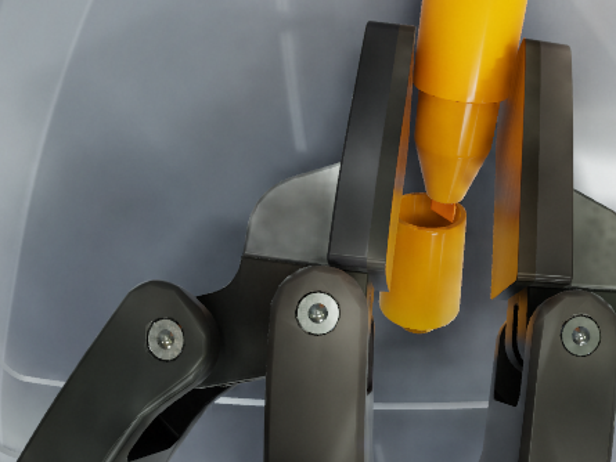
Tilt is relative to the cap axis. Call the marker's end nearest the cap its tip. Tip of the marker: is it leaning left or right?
Left.
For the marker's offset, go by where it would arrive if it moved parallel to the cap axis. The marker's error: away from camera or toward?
Toward the camera.
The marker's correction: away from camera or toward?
Away from the camera.
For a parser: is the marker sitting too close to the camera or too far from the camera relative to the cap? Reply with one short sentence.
It is too close to the camera.
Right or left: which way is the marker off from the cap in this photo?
It's off to the right.
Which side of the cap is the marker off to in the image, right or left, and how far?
Right, 3 mm
